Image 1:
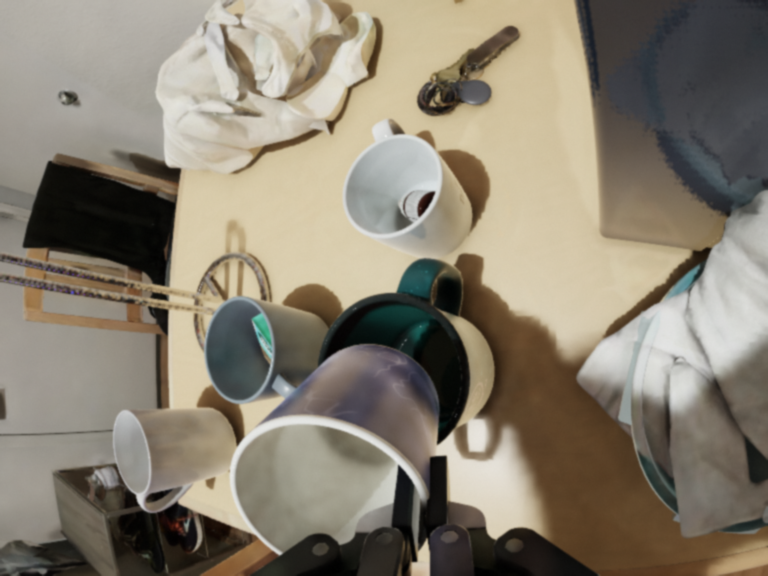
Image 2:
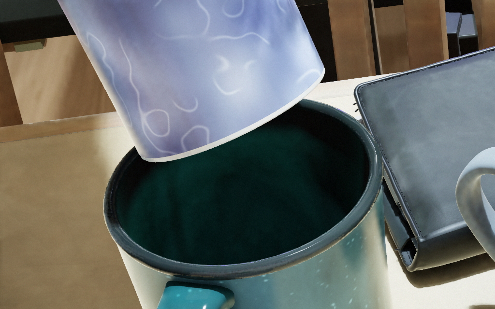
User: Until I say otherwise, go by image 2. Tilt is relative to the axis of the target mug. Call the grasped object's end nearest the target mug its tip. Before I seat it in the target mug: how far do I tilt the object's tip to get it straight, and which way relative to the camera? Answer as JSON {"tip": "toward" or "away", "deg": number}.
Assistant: {"tip": "away", "deg": 21}
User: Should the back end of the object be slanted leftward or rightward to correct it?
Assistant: It should be slanted rightward.
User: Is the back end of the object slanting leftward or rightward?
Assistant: It slants leftward.
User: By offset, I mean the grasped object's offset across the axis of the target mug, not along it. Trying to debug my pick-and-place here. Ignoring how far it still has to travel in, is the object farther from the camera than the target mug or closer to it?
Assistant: Farther
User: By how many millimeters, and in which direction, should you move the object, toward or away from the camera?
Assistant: 16 mm toward the camera
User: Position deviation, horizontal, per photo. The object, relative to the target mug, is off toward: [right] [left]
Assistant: Right
